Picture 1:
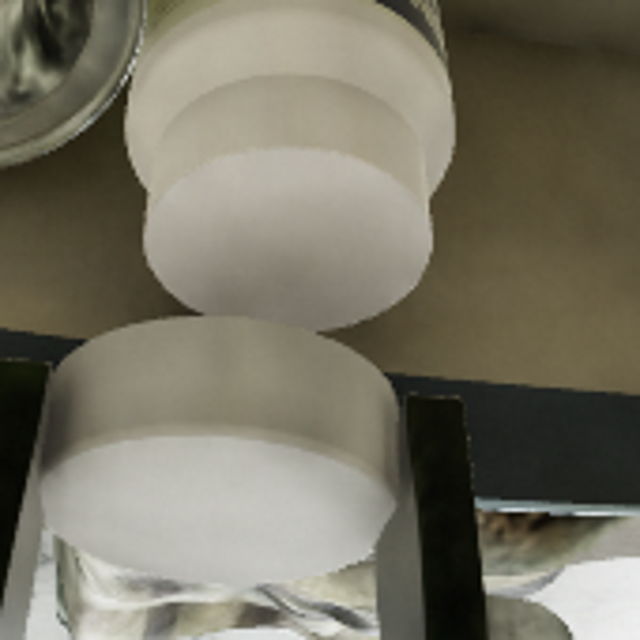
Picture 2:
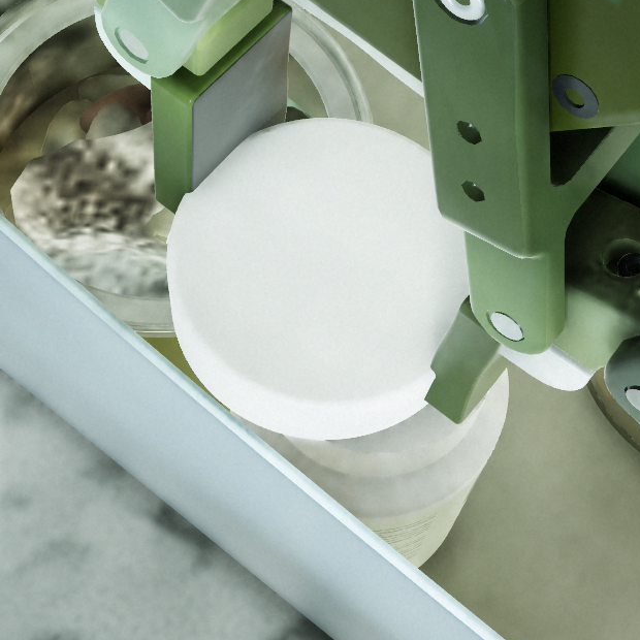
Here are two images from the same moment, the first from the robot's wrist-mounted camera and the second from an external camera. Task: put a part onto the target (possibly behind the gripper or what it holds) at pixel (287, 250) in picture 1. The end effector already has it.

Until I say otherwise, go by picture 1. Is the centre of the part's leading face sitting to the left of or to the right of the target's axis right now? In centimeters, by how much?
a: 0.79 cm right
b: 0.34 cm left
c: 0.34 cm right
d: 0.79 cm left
d
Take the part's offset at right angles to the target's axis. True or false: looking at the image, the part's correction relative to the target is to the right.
True
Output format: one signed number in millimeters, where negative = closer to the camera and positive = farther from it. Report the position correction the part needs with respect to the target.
-7.5
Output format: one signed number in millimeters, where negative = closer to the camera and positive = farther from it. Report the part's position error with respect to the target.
7.5
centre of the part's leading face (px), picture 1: (221, 416)
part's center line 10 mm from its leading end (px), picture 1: (216, 482)
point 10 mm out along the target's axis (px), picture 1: (285, 307)
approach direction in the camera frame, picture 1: [0.08, -0.73, 0.68]
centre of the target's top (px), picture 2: (382, 339)
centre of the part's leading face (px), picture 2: (326, 295)
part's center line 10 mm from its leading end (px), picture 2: (330, 269)
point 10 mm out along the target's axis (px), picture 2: (388, 317)
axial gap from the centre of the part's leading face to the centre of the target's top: 2.31 cm
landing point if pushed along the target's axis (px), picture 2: (319, 347)
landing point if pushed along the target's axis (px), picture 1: (231, 281)
